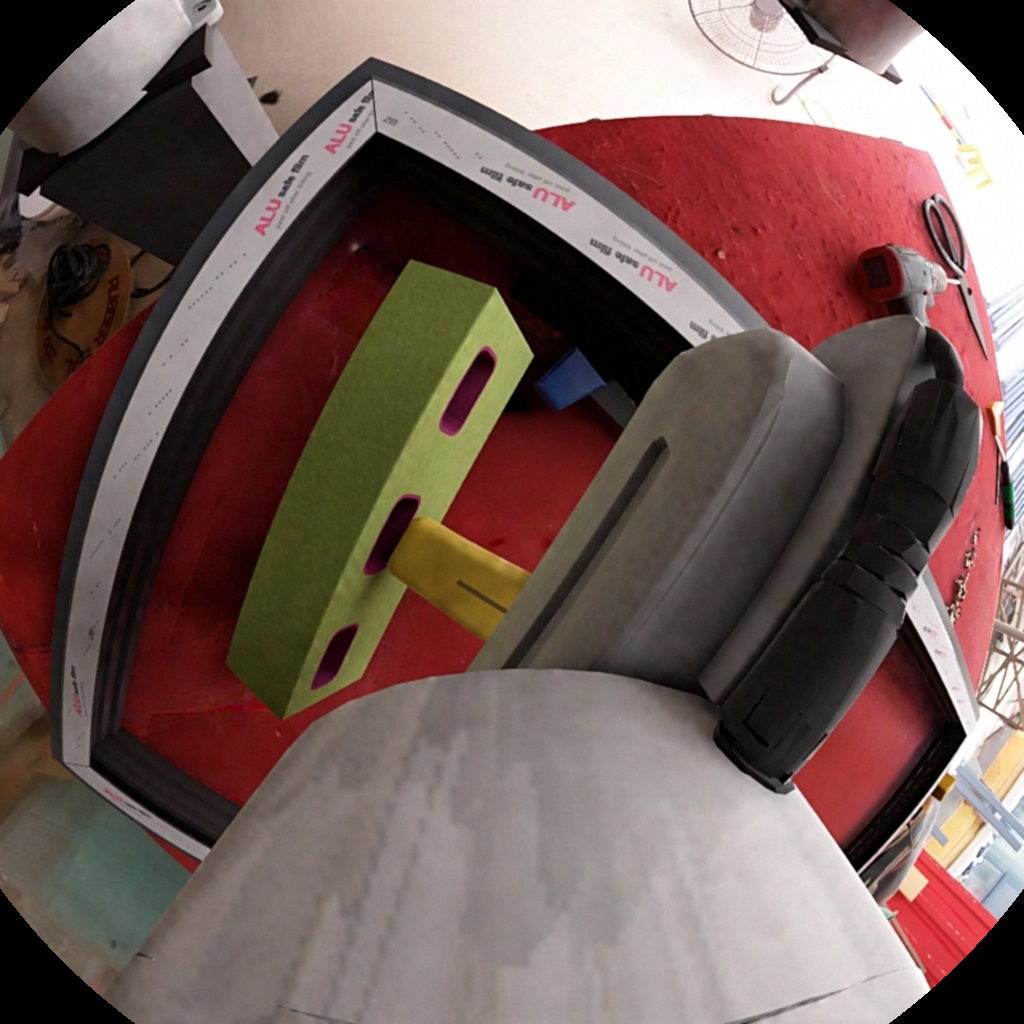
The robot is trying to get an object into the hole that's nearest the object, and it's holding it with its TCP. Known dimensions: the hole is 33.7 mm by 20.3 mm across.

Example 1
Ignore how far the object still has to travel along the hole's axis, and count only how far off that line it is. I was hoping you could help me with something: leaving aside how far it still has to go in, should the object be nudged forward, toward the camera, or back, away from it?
forward
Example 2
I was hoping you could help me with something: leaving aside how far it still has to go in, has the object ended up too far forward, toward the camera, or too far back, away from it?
back
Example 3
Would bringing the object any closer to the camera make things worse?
No
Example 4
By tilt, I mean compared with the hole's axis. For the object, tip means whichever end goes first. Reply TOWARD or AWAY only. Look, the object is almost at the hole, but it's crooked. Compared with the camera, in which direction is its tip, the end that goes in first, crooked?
TOWARD
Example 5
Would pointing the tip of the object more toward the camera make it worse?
Yes
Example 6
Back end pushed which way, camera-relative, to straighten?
Toward the camera.
